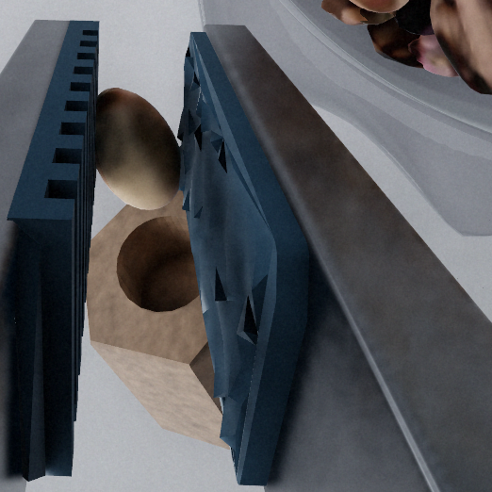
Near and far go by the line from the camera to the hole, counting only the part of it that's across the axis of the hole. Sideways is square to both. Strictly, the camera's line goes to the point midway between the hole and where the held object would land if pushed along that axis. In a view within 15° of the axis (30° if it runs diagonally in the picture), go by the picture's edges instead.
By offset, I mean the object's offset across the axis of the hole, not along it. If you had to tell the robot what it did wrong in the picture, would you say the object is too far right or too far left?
I'd say it's too far right.
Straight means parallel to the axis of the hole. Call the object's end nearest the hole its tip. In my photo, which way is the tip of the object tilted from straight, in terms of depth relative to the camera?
Toward the camera
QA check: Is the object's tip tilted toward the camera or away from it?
The tip is tilted 7° toward the camera.
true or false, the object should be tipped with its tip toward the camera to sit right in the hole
false
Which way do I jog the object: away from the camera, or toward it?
away
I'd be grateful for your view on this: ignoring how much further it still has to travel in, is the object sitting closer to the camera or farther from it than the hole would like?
closer
